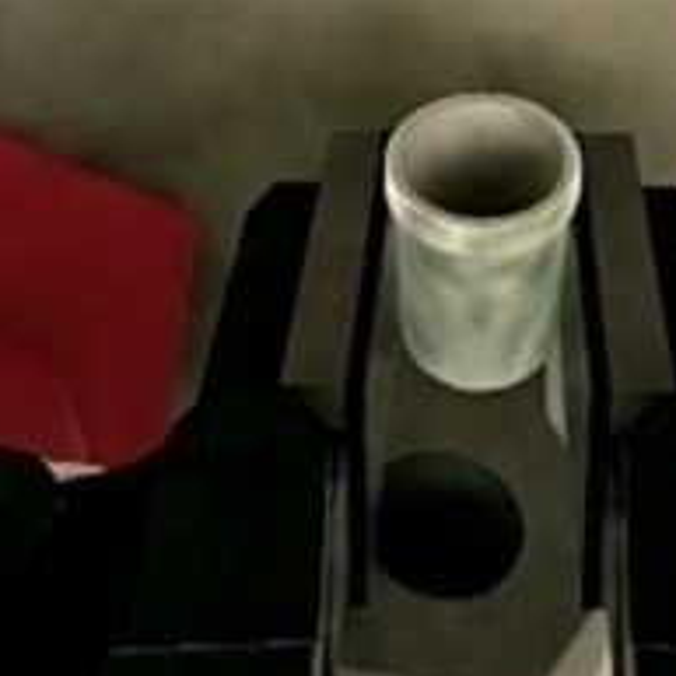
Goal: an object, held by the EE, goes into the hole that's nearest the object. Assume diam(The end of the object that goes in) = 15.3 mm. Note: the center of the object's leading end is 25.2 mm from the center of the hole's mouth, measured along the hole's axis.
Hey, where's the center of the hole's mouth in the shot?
(441, 521)
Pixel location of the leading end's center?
(479, 334)
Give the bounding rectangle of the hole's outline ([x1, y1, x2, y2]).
[358, 451, 524, 598]
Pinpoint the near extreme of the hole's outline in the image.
(425, 595)
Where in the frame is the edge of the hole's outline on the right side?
(523, 542)
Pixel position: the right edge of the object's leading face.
(556, 345)
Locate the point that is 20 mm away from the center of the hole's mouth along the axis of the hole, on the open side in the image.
(474, 375)
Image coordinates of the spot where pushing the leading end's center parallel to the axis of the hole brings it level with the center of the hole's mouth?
(438, 520)
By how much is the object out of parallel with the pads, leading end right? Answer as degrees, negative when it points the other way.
0
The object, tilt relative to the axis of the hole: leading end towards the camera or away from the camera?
Away
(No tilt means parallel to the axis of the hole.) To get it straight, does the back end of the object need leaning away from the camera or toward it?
Away from the camera
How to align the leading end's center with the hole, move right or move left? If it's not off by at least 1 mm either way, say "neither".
neither
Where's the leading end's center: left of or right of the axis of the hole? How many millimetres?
Left, 0.4 mm
